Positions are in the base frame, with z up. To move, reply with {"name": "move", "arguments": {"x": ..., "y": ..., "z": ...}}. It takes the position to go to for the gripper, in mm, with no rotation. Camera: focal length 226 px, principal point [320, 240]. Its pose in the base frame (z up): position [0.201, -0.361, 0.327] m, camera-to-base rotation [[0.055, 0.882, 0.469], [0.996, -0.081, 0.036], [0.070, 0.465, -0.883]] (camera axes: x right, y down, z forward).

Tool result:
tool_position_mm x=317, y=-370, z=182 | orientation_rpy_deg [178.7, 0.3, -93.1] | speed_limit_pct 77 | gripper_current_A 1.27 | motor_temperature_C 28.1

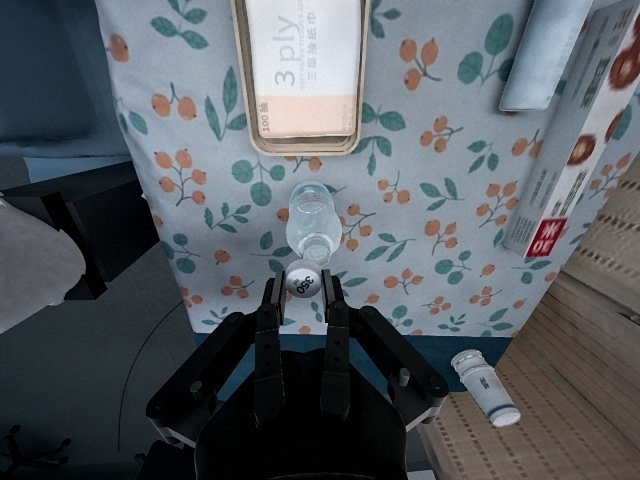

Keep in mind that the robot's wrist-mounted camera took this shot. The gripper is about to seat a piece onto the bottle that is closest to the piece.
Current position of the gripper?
x=317, y=-370, z=182

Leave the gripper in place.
{"name": "move", "arguments": {"x": 317, "y": -370, "z": 182}}
